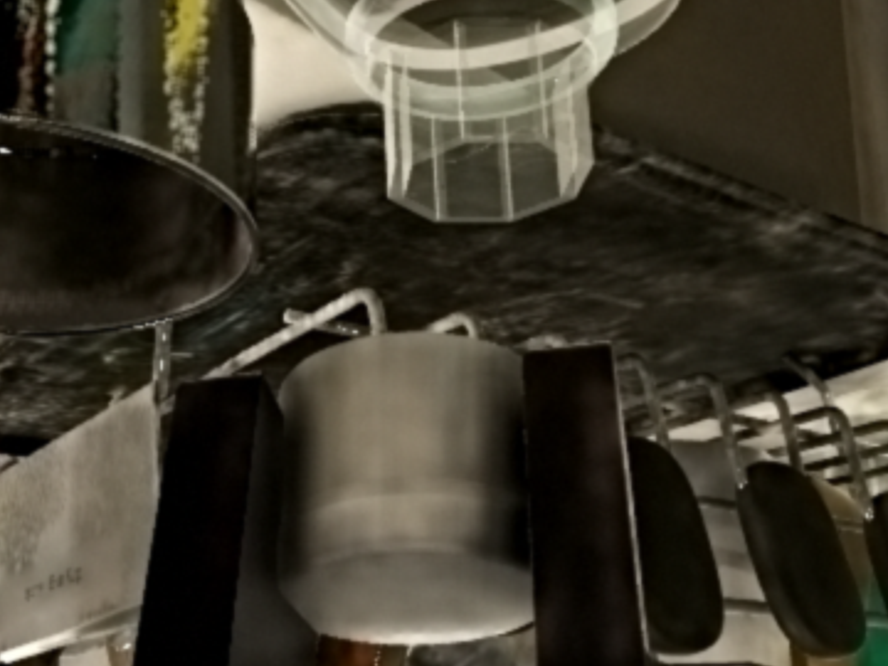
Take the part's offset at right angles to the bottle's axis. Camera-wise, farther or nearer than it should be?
Farther
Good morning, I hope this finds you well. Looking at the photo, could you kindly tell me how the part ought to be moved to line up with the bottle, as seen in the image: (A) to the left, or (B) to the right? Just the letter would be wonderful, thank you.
B
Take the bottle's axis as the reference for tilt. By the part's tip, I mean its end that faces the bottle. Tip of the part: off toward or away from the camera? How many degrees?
Away, 11°
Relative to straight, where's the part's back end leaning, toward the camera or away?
It's leaning toward the camera.
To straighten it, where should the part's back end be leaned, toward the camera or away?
It should be leaned away from the camera.
